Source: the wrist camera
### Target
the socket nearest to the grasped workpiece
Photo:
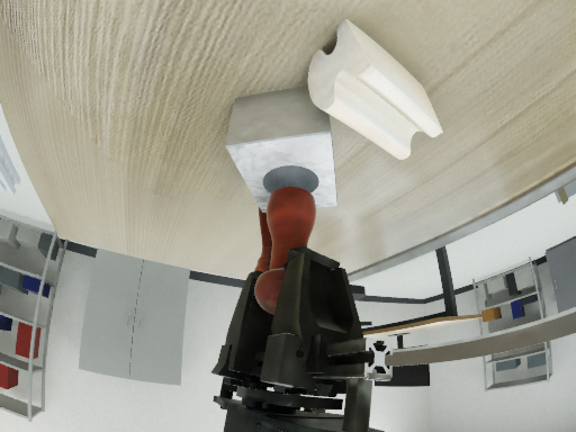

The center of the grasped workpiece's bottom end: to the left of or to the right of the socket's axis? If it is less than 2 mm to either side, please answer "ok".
ok
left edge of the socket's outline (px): (262, 183)
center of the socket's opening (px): (290, 183)
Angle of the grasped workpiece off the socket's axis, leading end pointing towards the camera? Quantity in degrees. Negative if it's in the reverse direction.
-5
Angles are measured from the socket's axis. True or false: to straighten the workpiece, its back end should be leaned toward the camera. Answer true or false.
false
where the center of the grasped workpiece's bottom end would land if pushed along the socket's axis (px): (291, 193)
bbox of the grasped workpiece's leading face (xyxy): [268, 185, 315, 213]
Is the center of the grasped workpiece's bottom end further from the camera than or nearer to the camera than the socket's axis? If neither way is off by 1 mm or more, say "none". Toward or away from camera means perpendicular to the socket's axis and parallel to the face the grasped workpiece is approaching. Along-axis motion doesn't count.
further
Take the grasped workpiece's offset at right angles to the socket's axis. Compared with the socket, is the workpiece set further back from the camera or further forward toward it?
Further back
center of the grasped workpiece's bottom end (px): (291, 200)
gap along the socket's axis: 4.2 mm
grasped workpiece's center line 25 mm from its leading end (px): (289, 244)
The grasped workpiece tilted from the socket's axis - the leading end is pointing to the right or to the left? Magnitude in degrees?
right, 2 degrees
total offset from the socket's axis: 9.2 mm
